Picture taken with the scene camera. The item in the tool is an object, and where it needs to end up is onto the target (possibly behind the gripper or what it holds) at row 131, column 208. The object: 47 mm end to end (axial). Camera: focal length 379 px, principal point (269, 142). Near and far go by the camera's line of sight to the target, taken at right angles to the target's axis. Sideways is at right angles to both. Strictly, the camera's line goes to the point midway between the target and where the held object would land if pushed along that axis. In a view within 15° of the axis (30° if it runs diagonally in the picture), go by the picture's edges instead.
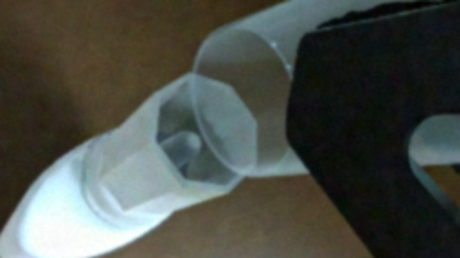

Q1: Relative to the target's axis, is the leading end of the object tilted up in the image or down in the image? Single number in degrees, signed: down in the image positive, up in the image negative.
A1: -14
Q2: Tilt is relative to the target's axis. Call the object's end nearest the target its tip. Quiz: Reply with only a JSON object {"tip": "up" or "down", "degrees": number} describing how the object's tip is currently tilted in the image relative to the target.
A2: {"tip": "up", "degrees": 14}
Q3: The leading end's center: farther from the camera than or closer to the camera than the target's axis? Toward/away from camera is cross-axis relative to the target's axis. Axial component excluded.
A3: farther
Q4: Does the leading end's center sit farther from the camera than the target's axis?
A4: yes
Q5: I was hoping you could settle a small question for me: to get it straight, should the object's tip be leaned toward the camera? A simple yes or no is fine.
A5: No
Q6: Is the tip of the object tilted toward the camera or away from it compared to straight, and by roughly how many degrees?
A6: Toward the camera, 4°
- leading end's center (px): (252, 100)
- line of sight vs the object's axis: 48 degrees
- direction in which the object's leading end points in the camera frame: [-0.75, 0.09, 0.65]
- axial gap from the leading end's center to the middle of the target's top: 6 mm
